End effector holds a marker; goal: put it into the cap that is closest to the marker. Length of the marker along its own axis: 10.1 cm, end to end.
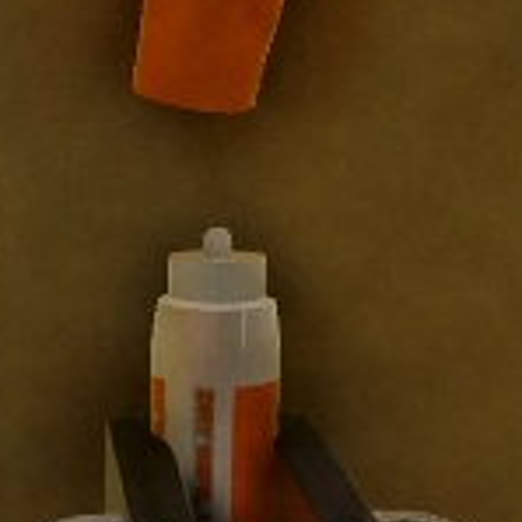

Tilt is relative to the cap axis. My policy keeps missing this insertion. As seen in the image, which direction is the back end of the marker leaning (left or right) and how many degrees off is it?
Right, 11 degrees
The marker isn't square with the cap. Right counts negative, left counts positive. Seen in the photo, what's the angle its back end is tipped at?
-11°
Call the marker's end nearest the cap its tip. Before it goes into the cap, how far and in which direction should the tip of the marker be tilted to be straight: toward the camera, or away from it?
12° toward the camera
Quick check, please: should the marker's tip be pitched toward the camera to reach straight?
Yes
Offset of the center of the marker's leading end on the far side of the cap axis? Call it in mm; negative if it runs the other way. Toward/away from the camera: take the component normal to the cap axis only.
+2.0
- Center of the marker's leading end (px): (217, 227)
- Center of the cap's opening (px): (192, 94)
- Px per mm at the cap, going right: 8.0
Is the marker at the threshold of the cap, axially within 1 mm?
No
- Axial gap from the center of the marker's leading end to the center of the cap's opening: 17.2 mm
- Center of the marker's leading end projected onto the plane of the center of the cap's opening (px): (247, 100)
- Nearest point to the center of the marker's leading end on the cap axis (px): (165, 221)
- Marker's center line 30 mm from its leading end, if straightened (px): (172, 419)
